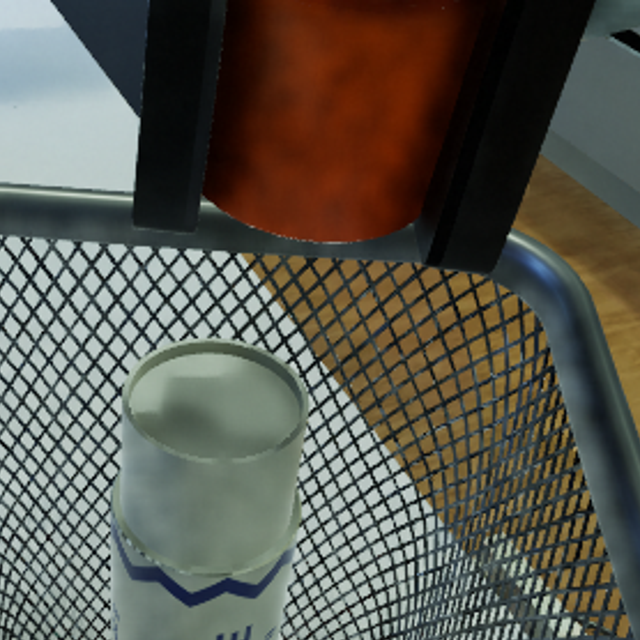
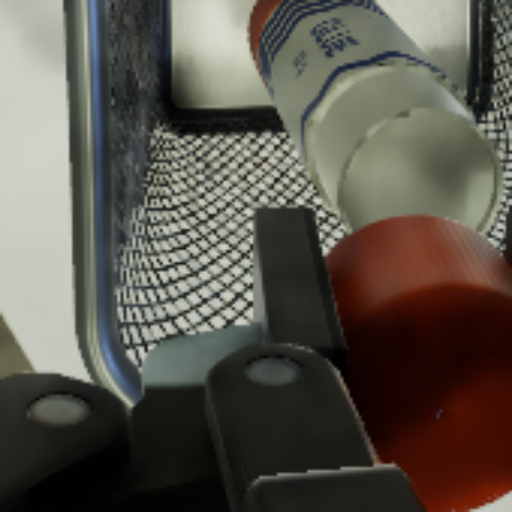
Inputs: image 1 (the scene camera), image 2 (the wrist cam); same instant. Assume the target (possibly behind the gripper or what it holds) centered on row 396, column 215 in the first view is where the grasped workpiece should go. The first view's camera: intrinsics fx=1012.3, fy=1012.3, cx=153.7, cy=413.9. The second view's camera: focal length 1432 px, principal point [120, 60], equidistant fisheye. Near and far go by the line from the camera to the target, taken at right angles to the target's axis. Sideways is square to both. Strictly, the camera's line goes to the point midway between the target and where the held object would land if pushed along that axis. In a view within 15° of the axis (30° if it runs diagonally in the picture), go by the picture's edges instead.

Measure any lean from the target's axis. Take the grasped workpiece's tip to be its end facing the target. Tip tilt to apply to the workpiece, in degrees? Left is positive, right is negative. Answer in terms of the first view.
-3°

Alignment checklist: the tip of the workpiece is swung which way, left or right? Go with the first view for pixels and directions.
left

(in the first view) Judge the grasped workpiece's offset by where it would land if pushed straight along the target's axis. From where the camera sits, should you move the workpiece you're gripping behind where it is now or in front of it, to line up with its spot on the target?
In front

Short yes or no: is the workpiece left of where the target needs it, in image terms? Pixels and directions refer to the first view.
No

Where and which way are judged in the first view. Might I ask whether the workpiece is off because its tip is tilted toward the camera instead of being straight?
No
